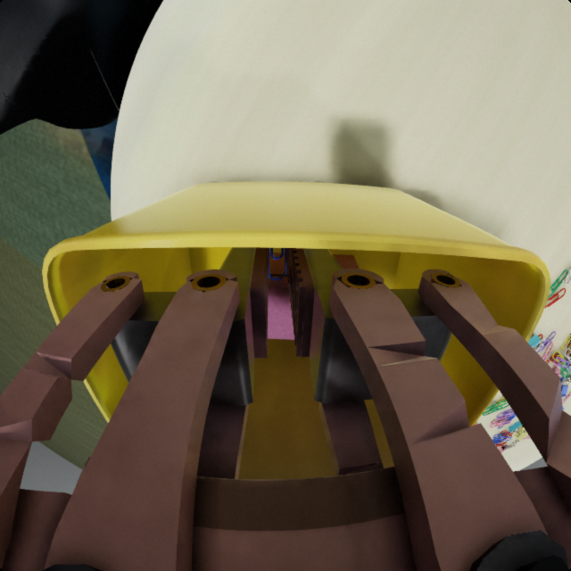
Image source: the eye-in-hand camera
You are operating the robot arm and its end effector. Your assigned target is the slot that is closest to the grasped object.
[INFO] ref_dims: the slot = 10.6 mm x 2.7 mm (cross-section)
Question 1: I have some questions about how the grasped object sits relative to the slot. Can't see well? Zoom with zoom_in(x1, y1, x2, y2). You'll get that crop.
zoom_in(210, 230, 310, 330)
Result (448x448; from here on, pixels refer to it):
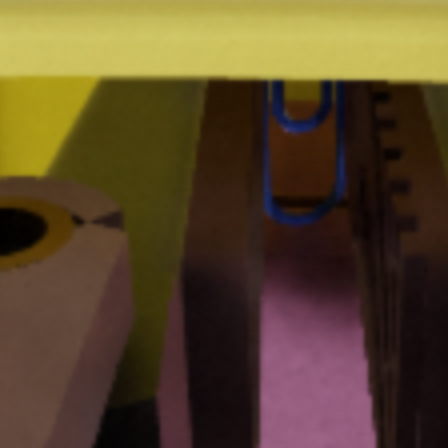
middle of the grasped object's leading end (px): (303, 224)
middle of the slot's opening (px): (307, 202)
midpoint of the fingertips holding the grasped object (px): (304, 57)
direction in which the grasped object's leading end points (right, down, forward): [-0.01, 0.88, 0.47]
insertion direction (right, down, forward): [0.00, 0.88, 0.47]
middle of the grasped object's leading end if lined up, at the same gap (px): (307, 191)
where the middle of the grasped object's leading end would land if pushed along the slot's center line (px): (303, 236)

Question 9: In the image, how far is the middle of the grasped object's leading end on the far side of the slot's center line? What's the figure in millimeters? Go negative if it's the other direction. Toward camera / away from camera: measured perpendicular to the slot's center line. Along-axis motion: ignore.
-7.3

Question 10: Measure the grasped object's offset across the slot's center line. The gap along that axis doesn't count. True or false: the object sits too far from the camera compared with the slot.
False

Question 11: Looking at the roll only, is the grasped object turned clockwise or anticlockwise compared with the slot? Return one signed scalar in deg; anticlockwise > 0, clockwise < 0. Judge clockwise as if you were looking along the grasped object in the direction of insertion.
+26

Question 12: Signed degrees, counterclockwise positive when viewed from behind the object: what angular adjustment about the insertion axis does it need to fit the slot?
-26

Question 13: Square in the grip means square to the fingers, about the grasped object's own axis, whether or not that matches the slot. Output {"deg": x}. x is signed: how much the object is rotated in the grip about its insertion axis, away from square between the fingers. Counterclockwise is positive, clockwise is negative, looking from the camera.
{"deg": 21}

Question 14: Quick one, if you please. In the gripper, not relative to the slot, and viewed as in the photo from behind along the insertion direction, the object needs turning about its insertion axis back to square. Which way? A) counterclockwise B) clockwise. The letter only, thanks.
B

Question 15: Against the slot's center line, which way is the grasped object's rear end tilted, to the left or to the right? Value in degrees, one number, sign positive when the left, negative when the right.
0
